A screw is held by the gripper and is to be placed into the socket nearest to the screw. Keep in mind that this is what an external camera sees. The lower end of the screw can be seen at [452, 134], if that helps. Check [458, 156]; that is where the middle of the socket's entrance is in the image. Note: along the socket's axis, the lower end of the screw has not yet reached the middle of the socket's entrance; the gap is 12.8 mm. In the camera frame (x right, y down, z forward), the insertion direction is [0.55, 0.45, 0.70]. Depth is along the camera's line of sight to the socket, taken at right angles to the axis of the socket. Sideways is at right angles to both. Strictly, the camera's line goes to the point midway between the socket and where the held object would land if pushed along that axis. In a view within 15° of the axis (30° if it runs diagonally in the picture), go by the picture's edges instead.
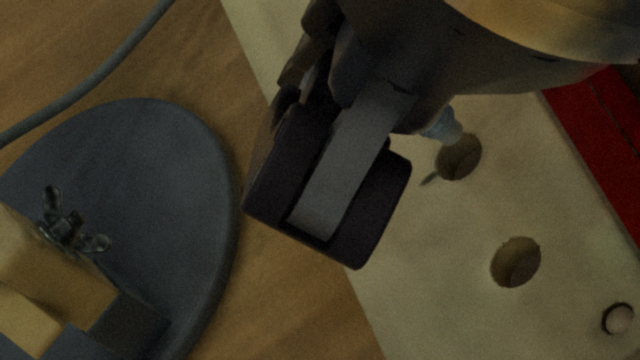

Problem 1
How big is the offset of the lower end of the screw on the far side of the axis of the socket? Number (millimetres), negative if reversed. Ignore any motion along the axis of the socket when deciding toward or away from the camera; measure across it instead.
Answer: -4.9
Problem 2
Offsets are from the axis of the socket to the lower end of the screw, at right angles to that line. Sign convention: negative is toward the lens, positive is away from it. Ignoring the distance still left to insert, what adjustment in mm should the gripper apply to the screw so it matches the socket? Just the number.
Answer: 4.9
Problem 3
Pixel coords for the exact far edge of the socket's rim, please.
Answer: [443, 143]
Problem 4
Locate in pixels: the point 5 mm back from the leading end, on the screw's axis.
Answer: [441, 125]
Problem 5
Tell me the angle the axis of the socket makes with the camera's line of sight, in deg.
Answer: 43
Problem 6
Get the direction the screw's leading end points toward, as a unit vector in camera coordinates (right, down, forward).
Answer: [0.61, 0.44, 0.66]
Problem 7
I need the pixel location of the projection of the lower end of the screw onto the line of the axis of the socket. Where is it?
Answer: [434, 134]
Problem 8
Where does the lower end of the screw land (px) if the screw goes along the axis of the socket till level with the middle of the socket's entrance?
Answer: [476, 156]
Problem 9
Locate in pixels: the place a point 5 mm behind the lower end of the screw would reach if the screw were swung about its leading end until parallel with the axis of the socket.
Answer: [442, 125]
